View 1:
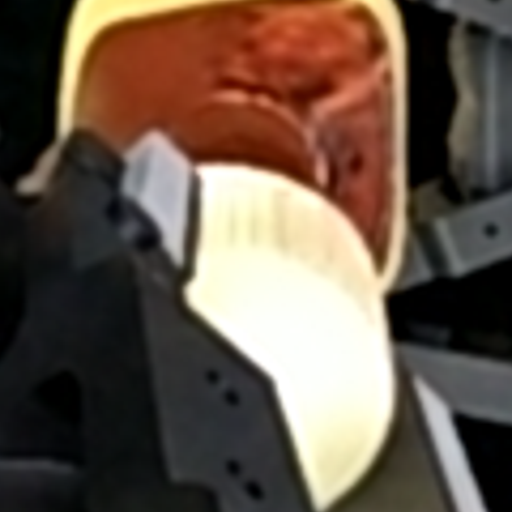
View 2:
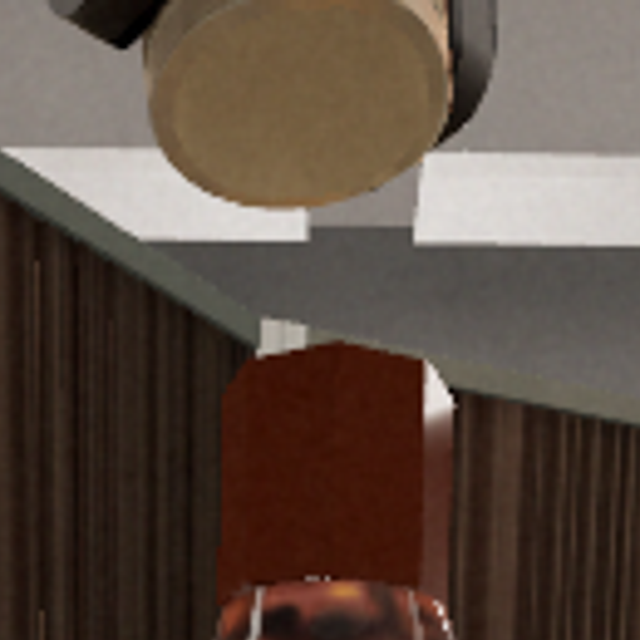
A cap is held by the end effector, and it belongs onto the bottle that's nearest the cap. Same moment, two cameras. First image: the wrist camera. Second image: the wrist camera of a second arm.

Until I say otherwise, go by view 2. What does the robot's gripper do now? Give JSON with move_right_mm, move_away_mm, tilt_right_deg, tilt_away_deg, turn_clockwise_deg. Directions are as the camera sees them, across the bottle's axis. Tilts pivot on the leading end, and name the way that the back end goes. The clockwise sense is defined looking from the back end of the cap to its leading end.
{"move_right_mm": 4.0, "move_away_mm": -0.5, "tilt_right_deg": 7, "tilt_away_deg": -2, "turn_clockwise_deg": 0}
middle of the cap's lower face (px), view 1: [237, 297]
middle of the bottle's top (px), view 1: [237, 214]
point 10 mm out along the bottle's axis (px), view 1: [238, 230]
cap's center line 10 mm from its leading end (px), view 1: [236, 332]
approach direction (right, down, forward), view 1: [0.00, -0.09, 1.00]
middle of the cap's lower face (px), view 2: [303, 121]
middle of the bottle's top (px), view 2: [337, 399]
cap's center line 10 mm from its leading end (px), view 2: [293, 15]
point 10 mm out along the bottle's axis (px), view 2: [339, 296]
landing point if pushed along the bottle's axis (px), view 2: [299, 400]
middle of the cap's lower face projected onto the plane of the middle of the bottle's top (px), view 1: [234, 245]
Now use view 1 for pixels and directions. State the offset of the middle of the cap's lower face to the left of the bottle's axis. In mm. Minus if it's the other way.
0
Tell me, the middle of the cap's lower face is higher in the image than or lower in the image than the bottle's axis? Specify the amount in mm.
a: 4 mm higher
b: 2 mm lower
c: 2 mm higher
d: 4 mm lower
d
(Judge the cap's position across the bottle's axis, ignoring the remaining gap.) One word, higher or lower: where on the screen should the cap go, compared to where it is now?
higher
